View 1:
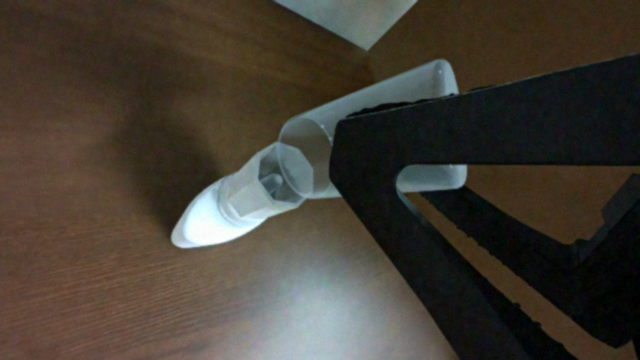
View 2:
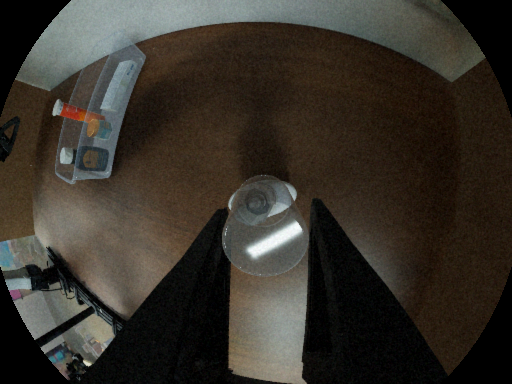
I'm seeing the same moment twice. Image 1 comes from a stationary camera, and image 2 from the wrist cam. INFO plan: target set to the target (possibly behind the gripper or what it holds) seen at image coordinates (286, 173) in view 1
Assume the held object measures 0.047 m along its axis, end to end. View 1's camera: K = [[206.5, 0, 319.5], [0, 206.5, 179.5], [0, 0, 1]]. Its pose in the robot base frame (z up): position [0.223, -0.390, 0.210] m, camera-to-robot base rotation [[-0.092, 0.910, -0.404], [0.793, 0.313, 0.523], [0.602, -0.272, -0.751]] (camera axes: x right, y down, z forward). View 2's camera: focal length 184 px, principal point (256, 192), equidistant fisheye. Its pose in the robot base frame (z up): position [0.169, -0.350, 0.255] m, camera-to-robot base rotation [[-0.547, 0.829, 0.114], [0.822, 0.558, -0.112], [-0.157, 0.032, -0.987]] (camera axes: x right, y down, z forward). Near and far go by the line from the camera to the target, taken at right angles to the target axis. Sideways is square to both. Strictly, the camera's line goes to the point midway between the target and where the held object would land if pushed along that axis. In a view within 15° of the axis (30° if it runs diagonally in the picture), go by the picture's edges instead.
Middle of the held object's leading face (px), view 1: (310, 156)
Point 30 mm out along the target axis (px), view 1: (341, 140)
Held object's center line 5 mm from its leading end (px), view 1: (320, 154)
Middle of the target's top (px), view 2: (250, 205)
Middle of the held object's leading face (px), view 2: (263, 202)
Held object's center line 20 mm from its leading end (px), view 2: (264, 215)
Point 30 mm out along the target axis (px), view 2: (238, 212)
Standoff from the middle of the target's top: 6.5 mm
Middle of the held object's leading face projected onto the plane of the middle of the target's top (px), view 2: (264, 201)
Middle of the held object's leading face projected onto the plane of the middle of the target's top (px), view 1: (301, 162)
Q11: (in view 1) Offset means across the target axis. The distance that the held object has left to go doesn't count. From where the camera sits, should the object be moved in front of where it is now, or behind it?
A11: in front
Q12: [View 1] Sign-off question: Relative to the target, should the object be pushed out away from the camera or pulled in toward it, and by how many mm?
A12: In toward the camera, 8.9 mm
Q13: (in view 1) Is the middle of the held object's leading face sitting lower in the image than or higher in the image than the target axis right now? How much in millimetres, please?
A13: 0.7 mm higher
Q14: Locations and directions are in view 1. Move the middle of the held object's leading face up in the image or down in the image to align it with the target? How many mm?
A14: 0.7 mm down
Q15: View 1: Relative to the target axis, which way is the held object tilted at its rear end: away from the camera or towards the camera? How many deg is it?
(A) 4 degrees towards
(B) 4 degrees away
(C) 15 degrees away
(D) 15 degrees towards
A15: B
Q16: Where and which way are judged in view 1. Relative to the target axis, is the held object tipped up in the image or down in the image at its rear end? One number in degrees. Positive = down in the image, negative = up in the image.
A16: 14
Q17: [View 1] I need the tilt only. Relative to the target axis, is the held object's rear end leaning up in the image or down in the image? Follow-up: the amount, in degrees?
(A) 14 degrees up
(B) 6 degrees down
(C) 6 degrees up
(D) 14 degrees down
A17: D
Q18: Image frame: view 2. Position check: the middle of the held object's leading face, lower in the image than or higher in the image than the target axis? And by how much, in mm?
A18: 2.8 mm higher
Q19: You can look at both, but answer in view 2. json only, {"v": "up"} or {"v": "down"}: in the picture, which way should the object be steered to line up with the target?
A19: {"v": "down"}
